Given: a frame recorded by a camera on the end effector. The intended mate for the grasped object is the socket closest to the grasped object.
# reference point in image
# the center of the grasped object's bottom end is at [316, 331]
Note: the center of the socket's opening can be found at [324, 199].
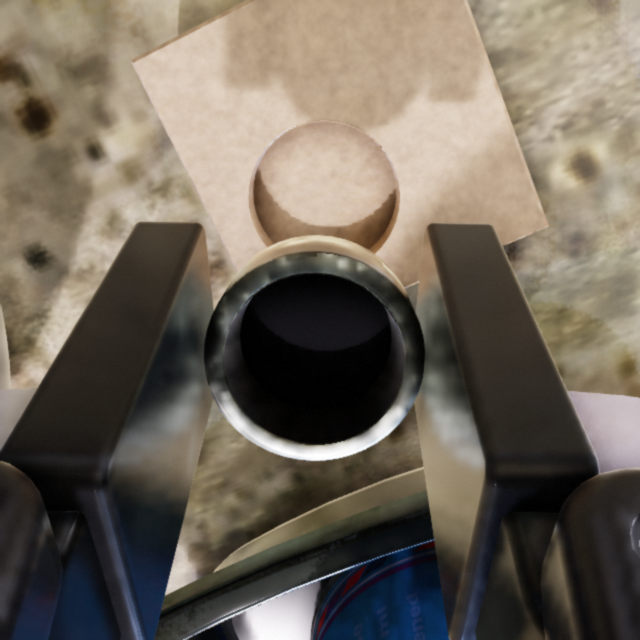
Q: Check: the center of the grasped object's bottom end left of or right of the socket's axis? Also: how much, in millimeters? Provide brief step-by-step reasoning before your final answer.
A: Leading end at [316, 331], socket at [324, 199]
Gap along the axis ≈ 31.6 mm
Pushed straight in, it lands at [321, 273]
Its miss has a component of 2.6 px left
Scale that way ≈ 6.05 px/mm
Offset = 2.6 / 6.05 = 0.4 mm
Final answer: left, 0.4 mm
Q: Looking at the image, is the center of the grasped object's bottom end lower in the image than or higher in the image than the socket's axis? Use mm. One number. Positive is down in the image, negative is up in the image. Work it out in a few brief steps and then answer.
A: Leading end at [316, 331], socket at [324, 199]
Gap along the axis ≈ 31.6 mm
Pushed straight in, it lands at [321, 273]
Its miss has a component of 73.7 px down in the image
Scale that way ≈ 6.0 px/mm
Offset = 73.7 / 6.0 = 12.3 mm
Final answer: 12.3
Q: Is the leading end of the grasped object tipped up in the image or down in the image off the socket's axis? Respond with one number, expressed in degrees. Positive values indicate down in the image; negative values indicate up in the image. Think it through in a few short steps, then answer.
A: Leading end at [316, 331]
10 mm back along its center line: [314, 359]
If it were straight, that would be at [313, 360]
The difference has a component of 0.4 px up in the image
At about 8.68 px/mm, that's 0.4 / 8.68 = 0.0 mm
Its tail end leans asin(0.0 / 10) = 0° that way
Final answer: 0
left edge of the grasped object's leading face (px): [218, 331]
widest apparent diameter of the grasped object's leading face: 195 px
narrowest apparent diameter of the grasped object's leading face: 185 px
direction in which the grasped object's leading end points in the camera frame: [0.01, -0.29, 0.96]
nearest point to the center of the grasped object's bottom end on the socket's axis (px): [319, 231]
